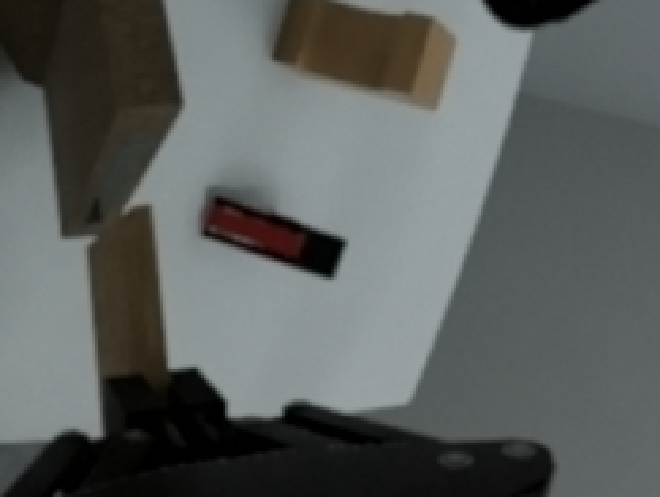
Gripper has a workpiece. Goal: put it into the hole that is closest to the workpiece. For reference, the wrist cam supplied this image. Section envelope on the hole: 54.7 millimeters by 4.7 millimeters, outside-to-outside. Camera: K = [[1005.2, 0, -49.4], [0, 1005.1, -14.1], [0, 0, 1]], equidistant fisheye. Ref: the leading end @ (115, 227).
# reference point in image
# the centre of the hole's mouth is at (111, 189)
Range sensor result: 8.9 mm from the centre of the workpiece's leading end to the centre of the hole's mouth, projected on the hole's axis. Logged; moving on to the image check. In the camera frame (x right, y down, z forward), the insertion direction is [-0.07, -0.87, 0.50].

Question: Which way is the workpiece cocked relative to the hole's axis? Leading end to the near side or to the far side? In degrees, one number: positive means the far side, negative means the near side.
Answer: -7
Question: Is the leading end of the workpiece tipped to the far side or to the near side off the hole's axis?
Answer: Near side
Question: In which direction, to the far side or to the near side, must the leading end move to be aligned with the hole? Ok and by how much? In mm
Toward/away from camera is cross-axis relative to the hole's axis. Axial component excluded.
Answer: 0.3 mm to the far side
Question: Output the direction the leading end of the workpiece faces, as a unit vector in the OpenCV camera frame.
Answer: [-0.06, -0.92, 0.39]
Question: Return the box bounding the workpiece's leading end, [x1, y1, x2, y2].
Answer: [85, 204, 151, 246]
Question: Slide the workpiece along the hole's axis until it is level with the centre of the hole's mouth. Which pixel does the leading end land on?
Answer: (109, 189)
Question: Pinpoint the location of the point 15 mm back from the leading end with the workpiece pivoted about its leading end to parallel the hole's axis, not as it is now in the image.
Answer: (123, 294)
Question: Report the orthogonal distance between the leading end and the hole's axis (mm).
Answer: 0.5
